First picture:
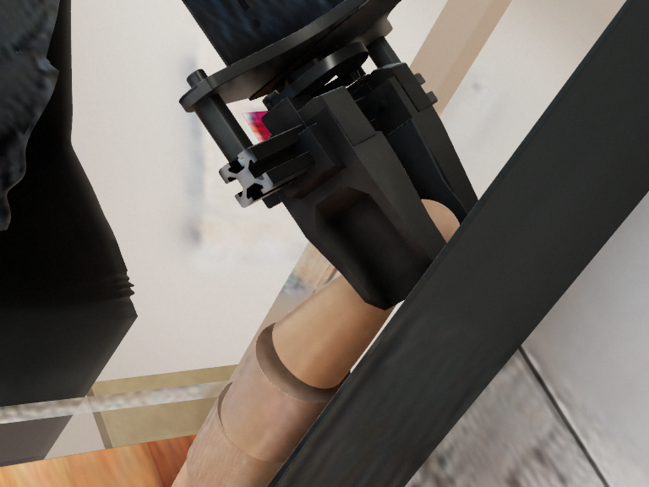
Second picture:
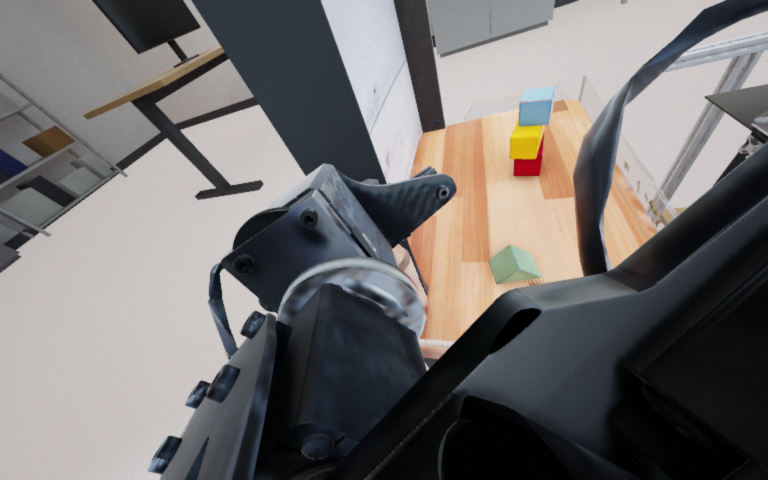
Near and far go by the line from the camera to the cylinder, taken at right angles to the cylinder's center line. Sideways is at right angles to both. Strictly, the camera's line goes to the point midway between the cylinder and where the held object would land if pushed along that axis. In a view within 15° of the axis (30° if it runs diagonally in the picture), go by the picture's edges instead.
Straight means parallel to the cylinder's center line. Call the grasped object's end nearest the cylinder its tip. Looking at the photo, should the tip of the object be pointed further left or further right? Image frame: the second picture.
It should be pointed further left.

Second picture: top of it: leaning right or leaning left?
left

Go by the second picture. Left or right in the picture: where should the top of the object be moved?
Right

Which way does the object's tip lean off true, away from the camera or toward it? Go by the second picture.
Toward

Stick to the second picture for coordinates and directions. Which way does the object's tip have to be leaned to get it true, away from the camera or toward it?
Away

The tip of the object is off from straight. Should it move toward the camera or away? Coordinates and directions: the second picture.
away
